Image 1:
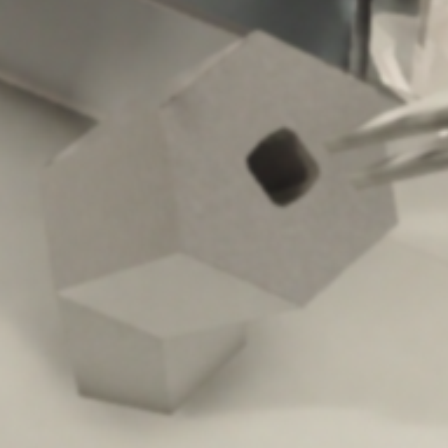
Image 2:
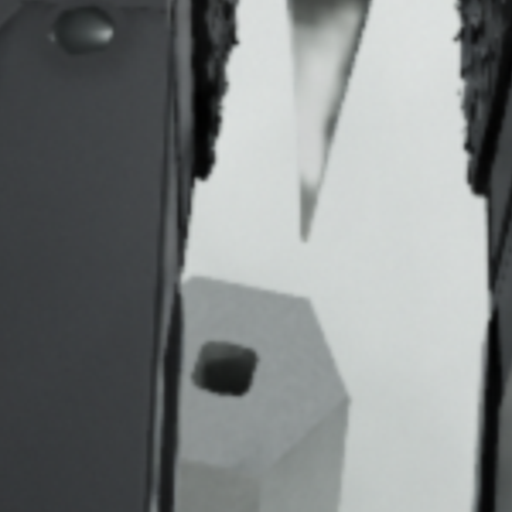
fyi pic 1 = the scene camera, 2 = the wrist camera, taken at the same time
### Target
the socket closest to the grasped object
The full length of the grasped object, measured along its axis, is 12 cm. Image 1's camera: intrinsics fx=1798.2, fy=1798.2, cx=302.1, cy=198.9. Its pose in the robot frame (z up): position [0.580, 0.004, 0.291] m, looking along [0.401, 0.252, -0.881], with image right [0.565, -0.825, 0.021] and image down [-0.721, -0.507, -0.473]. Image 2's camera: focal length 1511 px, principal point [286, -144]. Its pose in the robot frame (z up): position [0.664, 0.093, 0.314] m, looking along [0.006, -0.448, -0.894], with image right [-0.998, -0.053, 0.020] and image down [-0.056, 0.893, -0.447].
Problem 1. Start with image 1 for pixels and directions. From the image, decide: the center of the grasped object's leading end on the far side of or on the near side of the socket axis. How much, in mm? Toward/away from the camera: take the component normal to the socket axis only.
near side, 10.2 mm
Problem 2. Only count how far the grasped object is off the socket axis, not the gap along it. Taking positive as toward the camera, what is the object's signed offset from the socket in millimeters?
+10.2 mm
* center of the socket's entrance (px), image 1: [283, 167]
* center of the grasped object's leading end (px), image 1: [340, 163]
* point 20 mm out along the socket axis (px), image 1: [360, 138]
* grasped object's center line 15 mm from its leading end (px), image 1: [412, 140]
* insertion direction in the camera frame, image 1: [-0.44, 0.15, 0.89]
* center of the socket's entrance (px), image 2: [224, 368]
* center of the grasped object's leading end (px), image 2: [308, 222]
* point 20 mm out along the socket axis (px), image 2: [228, 265]
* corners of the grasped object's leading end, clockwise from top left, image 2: [308, 203], [318, 204], [309, 243], [298, 241]
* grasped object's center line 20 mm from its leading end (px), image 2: [320, 97]
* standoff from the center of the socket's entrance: 32.0 mm
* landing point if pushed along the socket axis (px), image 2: [296, 392]
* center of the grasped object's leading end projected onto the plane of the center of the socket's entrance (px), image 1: [218, 207]
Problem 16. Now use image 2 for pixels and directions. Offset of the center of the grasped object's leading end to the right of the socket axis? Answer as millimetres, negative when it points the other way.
9.8
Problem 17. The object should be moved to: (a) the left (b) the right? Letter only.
a
